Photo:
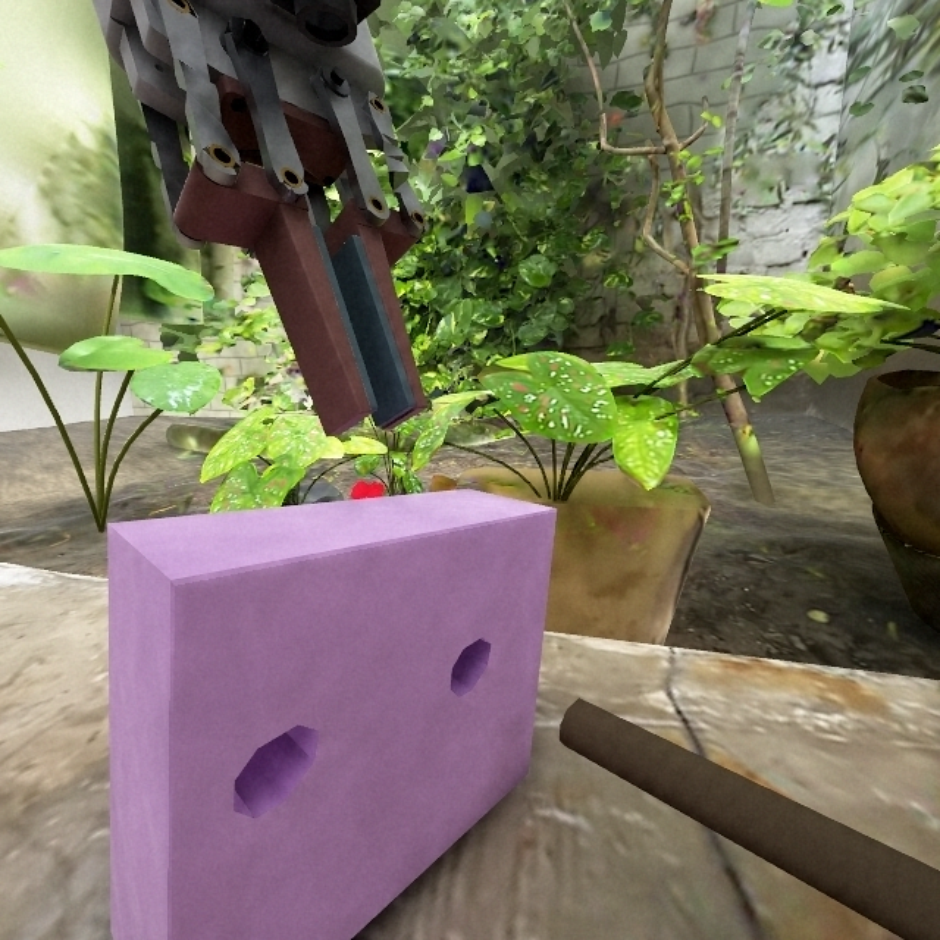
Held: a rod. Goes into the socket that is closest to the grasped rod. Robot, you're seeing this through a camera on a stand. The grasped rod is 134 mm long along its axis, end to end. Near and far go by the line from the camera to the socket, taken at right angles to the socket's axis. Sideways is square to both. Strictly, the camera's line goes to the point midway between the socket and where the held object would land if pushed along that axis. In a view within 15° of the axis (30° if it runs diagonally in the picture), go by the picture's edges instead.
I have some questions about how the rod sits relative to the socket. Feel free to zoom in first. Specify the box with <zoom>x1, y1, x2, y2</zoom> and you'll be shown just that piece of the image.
<zoom>390, 510, 800, 920</zoom>
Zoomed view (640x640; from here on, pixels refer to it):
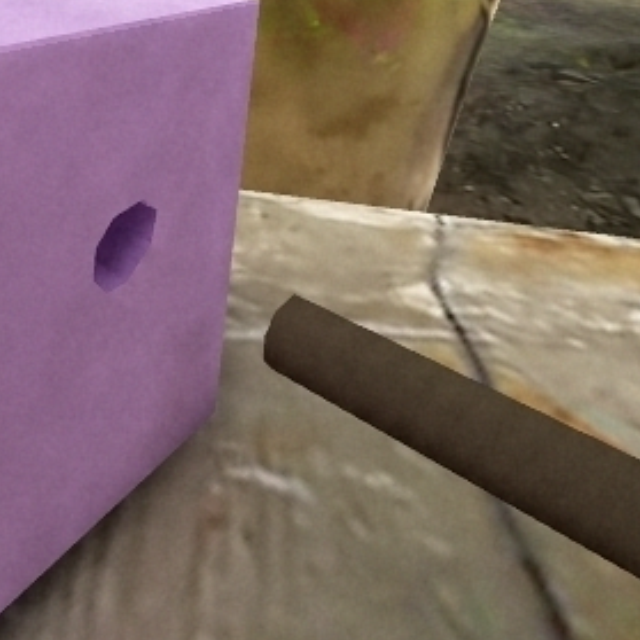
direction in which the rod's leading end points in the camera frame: [-0.72, -0.09, 0.69]
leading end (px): [284, 330]
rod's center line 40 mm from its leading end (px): [583, 486]
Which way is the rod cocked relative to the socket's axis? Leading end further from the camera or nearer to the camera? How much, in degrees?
further, 4°
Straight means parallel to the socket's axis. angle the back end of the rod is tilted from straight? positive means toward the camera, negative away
+4°
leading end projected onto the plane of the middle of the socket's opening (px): [127, 243]
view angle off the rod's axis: 65°
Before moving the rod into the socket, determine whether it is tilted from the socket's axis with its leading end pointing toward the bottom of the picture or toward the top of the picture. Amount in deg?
down, 1°
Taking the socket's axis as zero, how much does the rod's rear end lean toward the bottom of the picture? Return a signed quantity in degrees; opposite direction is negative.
-1
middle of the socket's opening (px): [126, 244]
